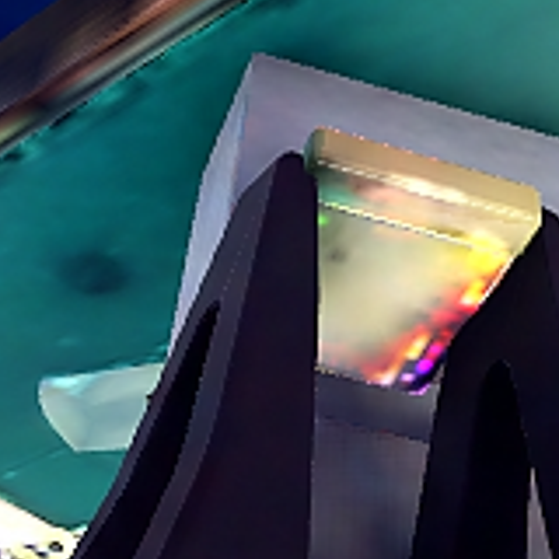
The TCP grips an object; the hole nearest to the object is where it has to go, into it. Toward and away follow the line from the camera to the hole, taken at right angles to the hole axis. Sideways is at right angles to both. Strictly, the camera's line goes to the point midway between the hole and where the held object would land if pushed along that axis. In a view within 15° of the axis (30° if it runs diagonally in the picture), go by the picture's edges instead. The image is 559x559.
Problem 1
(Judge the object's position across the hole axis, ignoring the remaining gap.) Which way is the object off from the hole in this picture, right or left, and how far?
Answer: Left, 9.8 mm

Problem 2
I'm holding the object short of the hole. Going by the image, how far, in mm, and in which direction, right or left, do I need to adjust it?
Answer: 9.8 mm, right

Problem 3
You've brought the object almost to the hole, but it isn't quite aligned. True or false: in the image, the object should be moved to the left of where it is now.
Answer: False

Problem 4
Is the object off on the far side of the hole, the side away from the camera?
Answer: No

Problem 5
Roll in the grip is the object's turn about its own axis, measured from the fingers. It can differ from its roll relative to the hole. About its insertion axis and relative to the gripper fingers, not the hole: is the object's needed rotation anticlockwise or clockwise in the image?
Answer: anticlockwise

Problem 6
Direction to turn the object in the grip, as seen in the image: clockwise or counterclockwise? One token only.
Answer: counterclockwise

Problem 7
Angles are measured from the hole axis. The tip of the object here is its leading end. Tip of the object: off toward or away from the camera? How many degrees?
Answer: Toward, 3°
